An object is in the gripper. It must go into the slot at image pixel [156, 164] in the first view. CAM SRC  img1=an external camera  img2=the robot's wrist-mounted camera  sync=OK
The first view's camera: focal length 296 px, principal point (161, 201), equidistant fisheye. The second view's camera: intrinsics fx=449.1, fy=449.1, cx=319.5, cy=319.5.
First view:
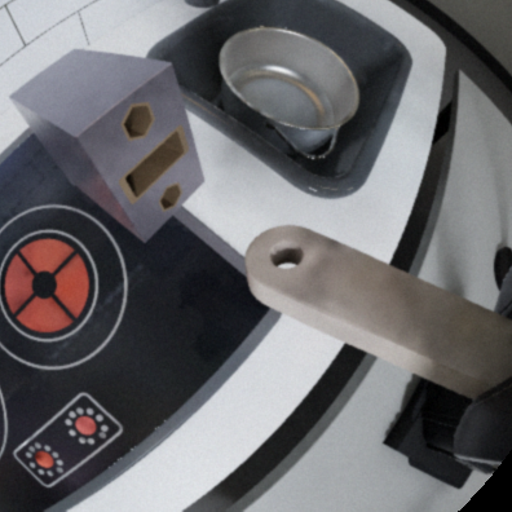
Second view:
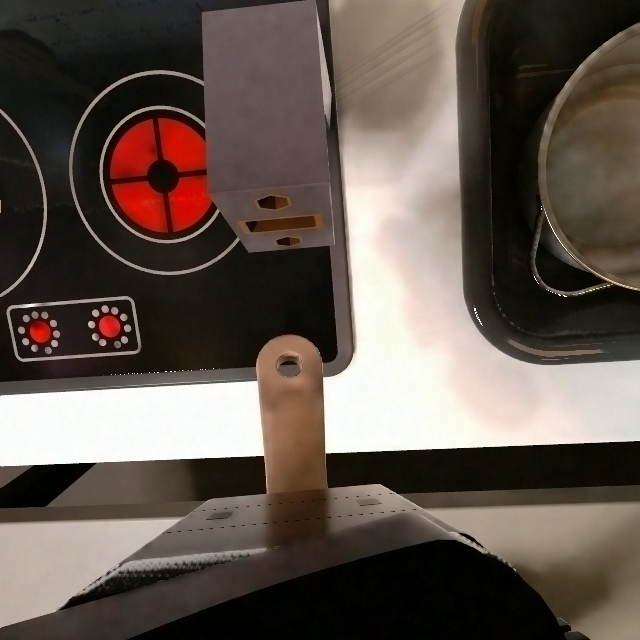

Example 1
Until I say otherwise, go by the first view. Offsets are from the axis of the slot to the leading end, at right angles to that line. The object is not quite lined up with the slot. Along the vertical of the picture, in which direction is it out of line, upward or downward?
Downward
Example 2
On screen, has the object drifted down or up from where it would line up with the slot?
Down
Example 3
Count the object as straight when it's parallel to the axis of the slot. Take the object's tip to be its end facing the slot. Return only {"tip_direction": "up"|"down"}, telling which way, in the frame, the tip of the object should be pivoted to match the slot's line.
{"tip_direction": "up"}
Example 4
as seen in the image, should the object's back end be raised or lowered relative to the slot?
it should be lowered.
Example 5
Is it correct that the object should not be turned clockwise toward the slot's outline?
Yes
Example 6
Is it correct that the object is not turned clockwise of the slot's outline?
No
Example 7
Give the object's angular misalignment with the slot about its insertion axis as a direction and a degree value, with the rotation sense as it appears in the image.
clockwise 9.2 deg
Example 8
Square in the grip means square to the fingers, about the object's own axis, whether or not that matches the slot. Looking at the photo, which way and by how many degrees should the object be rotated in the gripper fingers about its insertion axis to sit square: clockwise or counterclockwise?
counterclockwise, 2.6°
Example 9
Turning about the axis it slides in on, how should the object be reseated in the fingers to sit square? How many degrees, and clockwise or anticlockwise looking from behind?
2.6 degrees anticlockwise
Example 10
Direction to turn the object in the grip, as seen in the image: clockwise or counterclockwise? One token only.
counterclockwise
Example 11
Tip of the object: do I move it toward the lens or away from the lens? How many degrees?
Toward the lens, 11.9°
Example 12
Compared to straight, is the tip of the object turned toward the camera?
No
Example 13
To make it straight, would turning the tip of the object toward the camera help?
Yes
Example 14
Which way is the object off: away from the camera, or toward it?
away
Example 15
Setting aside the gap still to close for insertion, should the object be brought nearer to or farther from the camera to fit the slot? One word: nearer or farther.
nearer
